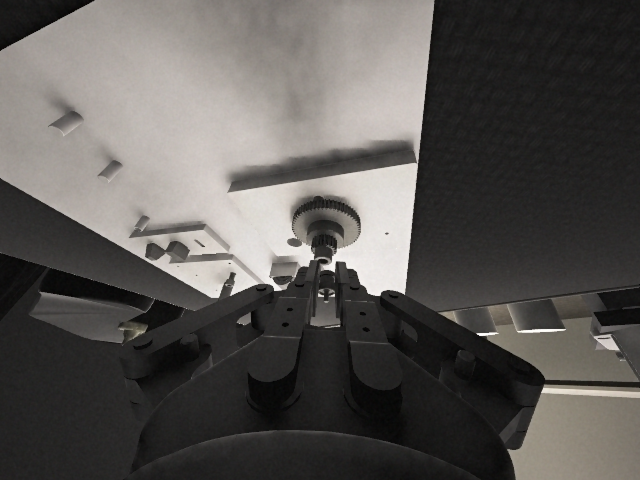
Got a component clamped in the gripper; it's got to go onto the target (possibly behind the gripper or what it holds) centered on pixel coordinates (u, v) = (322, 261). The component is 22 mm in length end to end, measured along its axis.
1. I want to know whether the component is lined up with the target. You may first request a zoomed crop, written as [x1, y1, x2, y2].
[290, 230, 390, 330]
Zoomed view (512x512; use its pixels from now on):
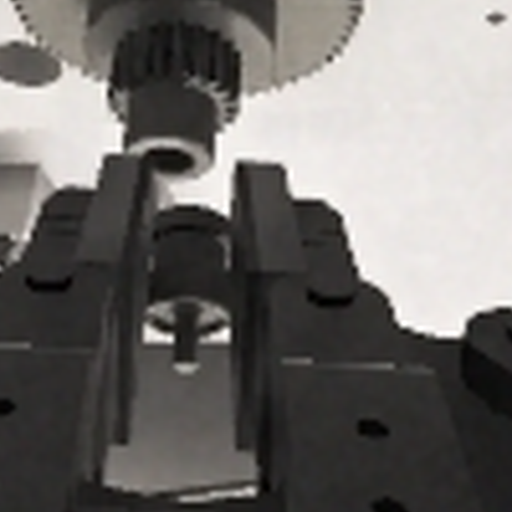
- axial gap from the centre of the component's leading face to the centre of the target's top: 16.1 mm
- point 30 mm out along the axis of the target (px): (150, 339)
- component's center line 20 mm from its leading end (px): (184, 356)
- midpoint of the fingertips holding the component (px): (190, 245)
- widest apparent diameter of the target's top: 95 px
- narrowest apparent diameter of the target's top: 46 px
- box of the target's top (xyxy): [120, 136, 215, 183]
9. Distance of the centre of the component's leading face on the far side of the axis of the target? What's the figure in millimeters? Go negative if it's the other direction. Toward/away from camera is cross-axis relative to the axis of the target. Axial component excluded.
-9.5
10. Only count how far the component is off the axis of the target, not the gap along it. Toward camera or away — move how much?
9.5 mm away from the camera.
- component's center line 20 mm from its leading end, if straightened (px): (181, 361)
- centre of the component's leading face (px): (191, 228)
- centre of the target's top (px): (167, 161)
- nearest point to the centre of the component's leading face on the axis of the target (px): (158, 252)
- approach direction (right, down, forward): [0.09, -0.82, 0.57]
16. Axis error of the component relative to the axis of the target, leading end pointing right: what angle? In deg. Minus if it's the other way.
-1
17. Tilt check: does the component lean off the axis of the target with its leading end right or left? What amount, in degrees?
left, 1°
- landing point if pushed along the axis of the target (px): (198, 133)
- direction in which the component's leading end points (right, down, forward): [0.07, -0.77, 0.63]
